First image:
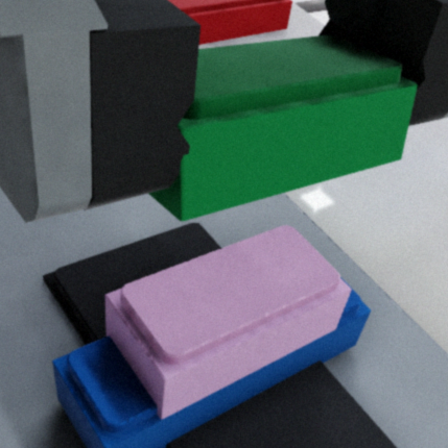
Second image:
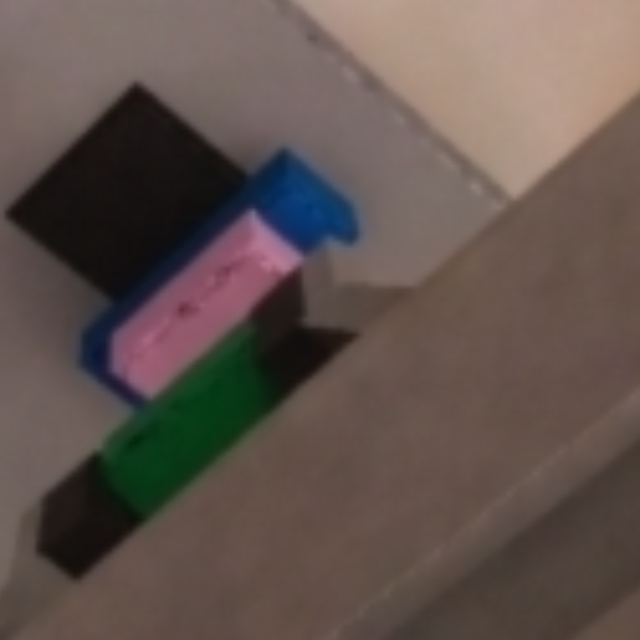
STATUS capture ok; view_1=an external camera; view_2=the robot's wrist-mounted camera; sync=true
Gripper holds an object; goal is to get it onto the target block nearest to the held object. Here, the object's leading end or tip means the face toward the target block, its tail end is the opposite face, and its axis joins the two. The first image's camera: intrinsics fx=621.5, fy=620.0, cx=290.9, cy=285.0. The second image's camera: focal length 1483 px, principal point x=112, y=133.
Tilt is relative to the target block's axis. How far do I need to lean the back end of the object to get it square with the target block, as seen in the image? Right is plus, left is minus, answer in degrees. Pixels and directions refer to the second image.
6°
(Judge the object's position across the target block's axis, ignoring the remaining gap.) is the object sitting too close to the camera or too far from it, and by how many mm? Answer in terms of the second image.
too close to the camera, 2 mm
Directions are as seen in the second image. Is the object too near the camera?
Yes
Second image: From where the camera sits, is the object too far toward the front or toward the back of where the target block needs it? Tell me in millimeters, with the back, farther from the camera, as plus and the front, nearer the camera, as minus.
-2 mm
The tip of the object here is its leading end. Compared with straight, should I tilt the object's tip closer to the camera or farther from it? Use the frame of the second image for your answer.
Closer to the camera.
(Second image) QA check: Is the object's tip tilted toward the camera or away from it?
The tip is tilted 11° away from the camera.
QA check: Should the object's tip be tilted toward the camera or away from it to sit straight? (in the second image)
The tip should be tilted 11° toward the camera.
